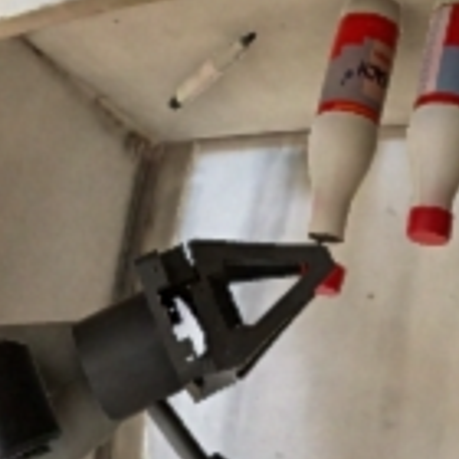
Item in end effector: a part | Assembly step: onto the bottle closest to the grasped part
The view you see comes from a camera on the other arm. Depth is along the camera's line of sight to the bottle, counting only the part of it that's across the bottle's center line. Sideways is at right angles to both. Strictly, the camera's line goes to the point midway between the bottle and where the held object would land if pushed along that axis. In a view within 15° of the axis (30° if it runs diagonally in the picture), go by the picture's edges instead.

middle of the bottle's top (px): (325, 238)
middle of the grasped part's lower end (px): (325, 265)
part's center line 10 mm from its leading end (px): (321, 282)
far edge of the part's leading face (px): (324, 270)
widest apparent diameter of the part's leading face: 44 px
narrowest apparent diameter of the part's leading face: 12 px
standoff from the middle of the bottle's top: 0.0141 m
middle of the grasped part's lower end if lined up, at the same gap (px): (321, 263)
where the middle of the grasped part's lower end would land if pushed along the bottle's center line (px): (329, 240)
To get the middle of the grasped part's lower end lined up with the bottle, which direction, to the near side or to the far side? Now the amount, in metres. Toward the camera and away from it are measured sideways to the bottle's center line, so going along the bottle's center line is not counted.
Unclear from this view: probably between 0.0210 m to the near side and 0.0050 m to the far side. I'd look again from closer, or from another side.
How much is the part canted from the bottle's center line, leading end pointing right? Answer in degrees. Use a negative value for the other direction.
6.9
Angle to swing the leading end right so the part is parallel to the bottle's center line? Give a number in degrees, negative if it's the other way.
-6.9
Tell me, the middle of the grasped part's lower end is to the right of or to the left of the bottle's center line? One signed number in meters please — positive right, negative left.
0.0023
